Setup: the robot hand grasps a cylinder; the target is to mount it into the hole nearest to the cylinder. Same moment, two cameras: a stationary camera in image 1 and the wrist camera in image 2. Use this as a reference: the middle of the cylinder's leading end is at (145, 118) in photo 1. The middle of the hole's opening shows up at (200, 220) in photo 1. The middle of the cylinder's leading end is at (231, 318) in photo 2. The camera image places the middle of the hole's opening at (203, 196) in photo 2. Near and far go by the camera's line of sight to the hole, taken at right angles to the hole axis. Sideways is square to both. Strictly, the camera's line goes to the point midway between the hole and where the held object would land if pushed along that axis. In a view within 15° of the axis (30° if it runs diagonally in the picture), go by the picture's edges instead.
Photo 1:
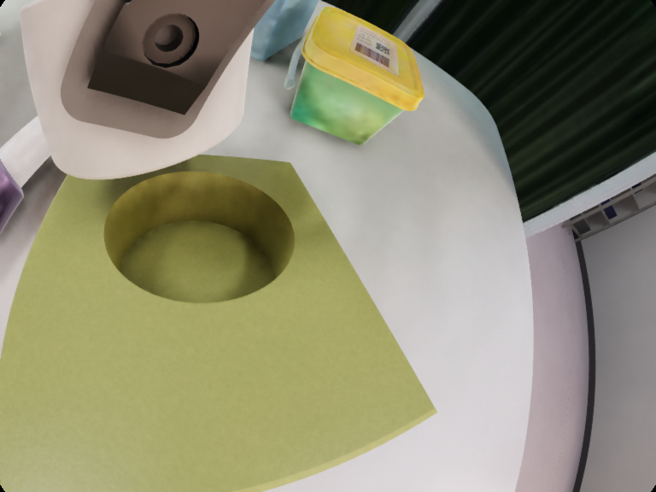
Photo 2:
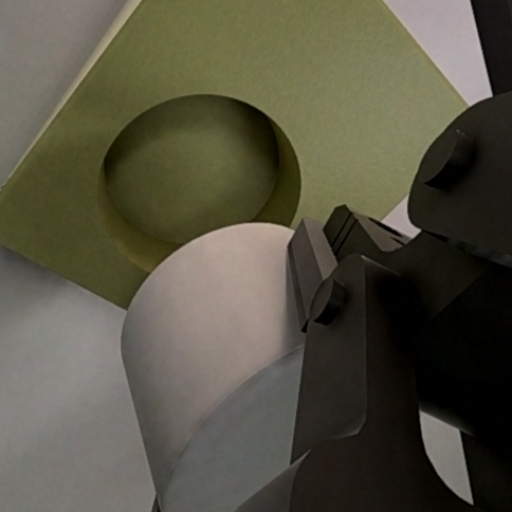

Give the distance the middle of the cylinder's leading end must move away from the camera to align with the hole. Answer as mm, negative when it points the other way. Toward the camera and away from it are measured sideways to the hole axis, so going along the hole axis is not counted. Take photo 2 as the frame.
-22.9
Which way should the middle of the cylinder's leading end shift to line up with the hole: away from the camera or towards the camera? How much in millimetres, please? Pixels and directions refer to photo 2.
Towards, 22.9 mm
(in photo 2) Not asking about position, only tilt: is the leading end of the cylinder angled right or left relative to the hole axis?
Left
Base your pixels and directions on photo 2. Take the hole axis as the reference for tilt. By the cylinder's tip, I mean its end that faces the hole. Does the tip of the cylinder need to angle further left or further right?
Further right
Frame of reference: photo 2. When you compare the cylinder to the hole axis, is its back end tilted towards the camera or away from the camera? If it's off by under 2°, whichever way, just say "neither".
Away
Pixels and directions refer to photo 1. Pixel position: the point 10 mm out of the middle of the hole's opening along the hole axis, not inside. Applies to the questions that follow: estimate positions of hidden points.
(203, 189)
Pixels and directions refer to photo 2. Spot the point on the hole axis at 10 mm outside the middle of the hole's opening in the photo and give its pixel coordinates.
(208, 213)
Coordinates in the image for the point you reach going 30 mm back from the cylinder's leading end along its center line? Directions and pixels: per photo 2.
(292, 419)
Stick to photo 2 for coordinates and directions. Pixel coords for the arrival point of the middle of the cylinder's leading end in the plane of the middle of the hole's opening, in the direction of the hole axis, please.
(217, 266)
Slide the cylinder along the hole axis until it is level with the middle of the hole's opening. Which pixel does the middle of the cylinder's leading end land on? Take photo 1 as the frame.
(143, 190)
